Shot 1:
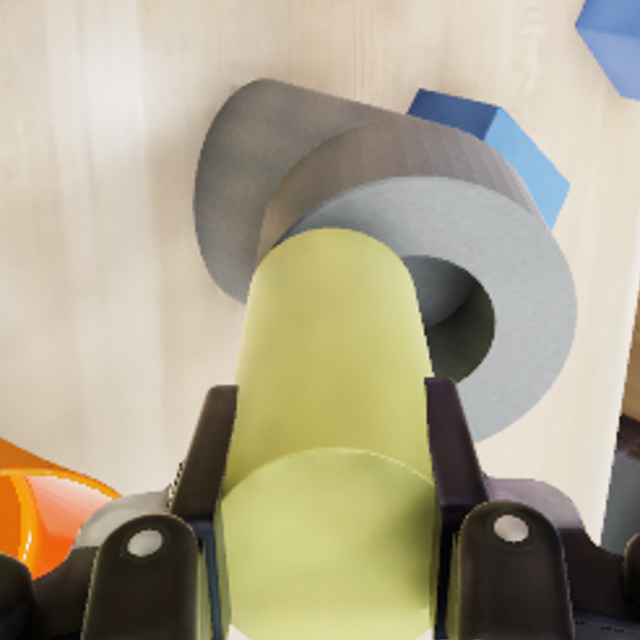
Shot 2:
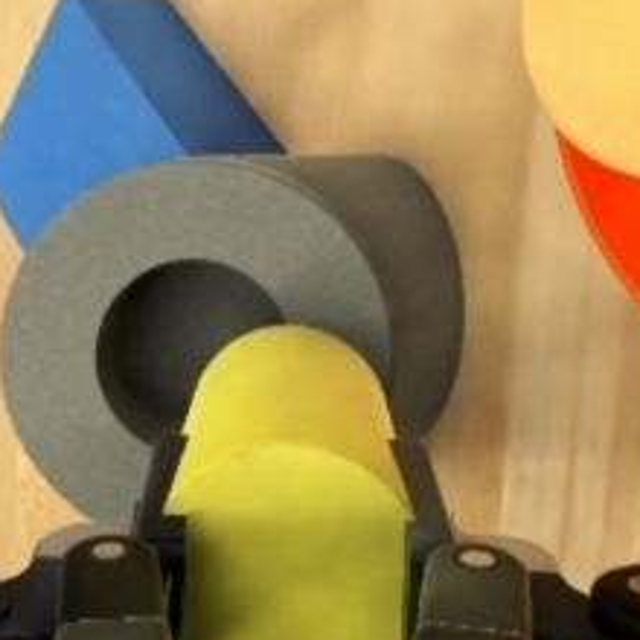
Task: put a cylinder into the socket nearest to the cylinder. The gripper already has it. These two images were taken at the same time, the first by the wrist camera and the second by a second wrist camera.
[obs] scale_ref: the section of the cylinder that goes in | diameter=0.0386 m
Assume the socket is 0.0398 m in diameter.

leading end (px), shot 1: (332, 304)
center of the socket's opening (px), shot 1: (413, 328)
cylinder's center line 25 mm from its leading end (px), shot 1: (332, 366)
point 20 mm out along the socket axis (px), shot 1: (421, 380)
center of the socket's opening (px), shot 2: (194, 358)
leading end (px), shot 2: (289, 421)
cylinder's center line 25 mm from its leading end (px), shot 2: (289, 462)
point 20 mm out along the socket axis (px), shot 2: (185, 378)
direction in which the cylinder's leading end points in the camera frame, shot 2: [0.07, -0.15, 0.99]
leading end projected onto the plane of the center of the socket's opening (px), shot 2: (289, 415)
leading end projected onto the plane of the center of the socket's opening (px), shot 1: (332, 291)

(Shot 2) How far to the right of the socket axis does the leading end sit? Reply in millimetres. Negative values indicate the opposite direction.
18.9

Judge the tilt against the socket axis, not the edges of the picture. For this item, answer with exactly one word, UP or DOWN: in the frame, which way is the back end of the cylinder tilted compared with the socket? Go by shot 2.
DOWN

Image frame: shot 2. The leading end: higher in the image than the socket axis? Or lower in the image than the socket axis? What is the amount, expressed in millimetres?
11.1 mm lower

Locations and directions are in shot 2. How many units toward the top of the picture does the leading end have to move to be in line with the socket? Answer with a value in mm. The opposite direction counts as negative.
11.1

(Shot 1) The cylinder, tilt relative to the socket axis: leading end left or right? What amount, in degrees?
0 deg
